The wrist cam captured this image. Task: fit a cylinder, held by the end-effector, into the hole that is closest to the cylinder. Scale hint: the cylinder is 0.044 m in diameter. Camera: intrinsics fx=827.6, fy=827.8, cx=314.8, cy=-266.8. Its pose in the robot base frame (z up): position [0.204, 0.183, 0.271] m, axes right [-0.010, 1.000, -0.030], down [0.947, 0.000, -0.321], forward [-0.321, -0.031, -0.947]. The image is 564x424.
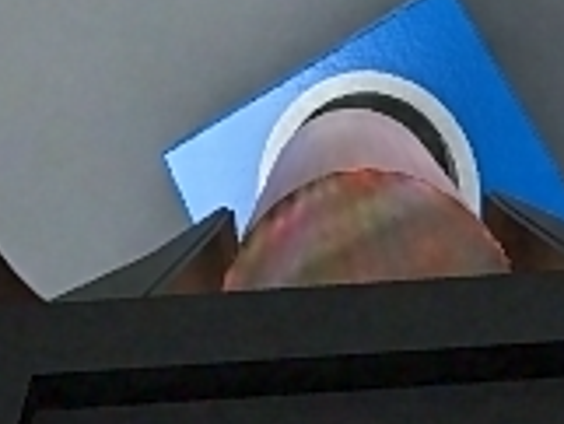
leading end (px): x=354, y=206
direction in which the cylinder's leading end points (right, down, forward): [0.02, 0.33, 0.94]
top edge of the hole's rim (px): x=366, y=91
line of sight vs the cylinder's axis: 10°
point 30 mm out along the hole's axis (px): x=372, y=219
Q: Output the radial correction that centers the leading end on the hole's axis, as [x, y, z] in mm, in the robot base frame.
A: [-3.1, 3.5, 0.0]
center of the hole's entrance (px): x=368, y=190
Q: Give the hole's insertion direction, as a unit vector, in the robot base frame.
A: [0.00, 0.00, -1.00]
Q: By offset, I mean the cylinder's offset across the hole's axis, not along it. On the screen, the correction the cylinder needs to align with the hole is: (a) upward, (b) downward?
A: (a) upward
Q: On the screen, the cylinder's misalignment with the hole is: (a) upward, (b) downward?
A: (b) downward
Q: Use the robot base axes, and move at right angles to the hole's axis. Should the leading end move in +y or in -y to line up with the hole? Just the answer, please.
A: +y
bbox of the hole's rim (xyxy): [277, 91, 460, 296]
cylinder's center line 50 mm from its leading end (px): x=361, y=260
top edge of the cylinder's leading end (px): x=353, y=108
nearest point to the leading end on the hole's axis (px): x=368, y=192
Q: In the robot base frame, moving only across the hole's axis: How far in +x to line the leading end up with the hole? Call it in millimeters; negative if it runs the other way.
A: -3
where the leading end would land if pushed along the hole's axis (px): x=354, y=204
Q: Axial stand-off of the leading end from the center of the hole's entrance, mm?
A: Unclear when looking along the axis: roughly 0 to 20 mm. A side view would settle it.
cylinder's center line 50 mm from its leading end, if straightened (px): x=358, y=265
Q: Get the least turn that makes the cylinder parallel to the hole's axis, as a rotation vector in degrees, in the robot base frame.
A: [1, 1, 0]
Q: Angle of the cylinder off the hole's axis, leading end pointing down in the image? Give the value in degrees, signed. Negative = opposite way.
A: 1
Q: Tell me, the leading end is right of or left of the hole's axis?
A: left
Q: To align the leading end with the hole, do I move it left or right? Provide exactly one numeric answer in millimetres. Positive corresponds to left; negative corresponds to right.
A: -4
